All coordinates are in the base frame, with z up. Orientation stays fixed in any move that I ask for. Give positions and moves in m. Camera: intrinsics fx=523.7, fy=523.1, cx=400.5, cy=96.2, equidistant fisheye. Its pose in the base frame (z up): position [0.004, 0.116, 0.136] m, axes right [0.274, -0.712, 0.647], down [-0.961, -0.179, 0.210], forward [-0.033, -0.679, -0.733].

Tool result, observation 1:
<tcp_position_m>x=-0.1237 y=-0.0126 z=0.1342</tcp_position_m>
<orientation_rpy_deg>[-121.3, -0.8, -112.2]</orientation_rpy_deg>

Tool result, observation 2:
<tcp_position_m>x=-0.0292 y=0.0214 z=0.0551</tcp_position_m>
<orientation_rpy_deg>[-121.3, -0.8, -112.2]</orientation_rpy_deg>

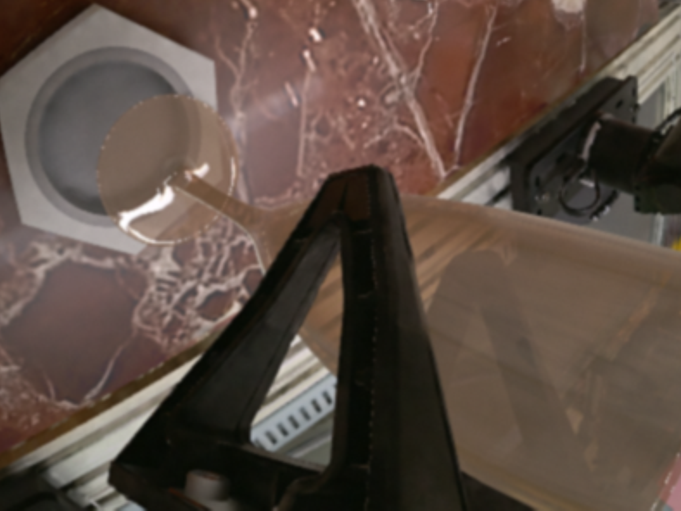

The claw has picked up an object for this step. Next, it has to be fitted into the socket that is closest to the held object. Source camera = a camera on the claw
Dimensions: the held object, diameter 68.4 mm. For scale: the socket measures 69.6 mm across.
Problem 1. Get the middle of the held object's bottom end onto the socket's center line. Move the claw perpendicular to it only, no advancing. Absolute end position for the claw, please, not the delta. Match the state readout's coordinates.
x=-0.0210 y=0.0472 z=0.0551
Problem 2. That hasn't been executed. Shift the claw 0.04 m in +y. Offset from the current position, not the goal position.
x=0.0000 y=0.0400 z=0.0000
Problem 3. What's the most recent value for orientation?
[-121.3, -0.8, -112.2]
